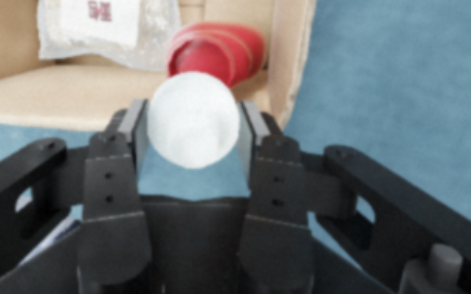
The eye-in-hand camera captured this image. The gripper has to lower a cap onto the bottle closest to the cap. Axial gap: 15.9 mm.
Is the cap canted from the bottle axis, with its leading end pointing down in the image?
No

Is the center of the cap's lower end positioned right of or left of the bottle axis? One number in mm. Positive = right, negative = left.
0.0

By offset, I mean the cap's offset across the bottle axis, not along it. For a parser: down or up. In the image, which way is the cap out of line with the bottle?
down

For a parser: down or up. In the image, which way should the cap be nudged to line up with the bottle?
up

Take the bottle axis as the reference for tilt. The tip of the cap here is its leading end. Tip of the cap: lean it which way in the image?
Right
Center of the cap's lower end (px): (193, 113)
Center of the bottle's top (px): (199, 70)
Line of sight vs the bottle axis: 14.3°
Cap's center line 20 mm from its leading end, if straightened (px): (184, 127)
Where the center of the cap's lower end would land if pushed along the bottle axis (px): (198, 104)
